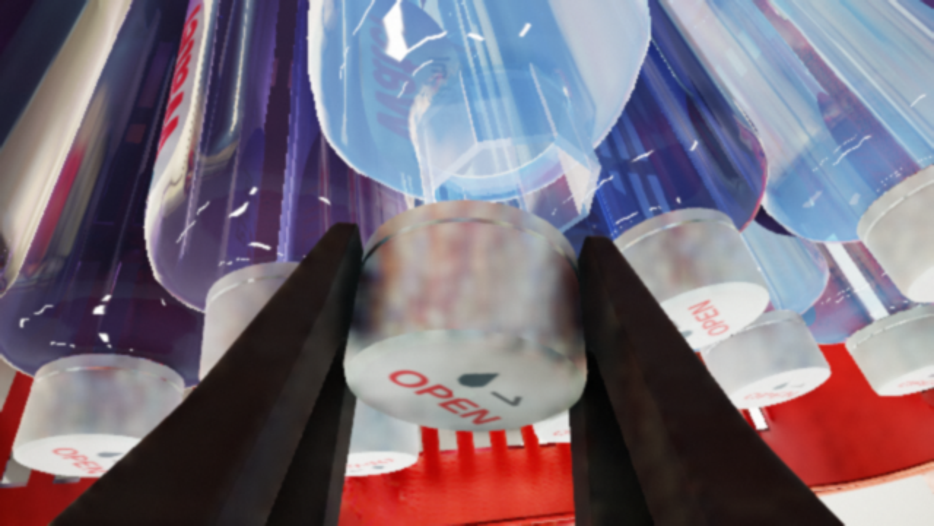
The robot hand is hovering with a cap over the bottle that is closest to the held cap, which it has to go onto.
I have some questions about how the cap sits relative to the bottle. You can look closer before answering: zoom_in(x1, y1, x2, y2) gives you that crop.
zoom_in(200, 20, 650, 470)
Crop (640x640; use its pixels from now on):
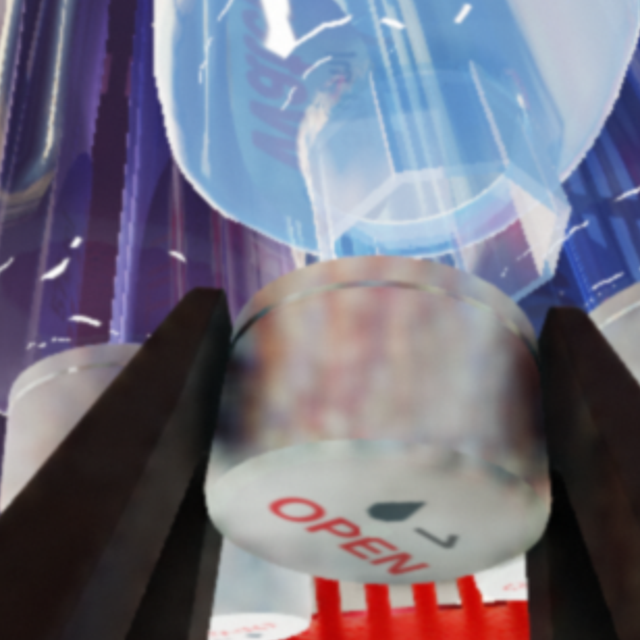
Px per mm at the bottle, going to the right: 9.8
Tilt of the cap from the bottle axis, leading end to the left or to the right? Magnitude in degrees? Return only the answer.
10.3° right
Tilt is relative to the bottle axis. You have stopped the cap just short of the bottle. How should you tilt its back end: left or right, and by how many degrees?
Right, 10.3°
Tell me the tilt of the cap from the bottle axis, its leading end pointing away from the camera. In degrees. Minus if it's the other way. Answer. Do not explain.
3.7
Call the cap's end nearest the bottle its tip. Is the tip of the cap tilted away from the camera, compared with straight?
Yes
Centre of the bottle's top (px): (444, 260)
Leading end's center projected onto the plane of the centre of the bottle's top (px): (376, 316)
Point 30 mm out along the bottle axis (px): (517, 538)
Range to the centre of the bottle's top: 7.8 cm
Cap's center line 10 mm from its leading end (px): (380, 439)
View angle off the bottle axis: 49.9°
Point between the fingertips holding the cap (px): (384, 333)
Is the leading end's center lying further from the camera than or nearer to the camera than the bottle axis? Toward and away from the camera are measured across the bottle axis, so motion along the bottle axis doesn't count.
Further
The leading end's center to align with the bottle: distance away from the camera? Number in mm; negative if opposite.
-7
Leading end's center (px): (384, 357)
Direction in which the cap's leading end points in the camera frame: [0.04, -0.80, 0.60]
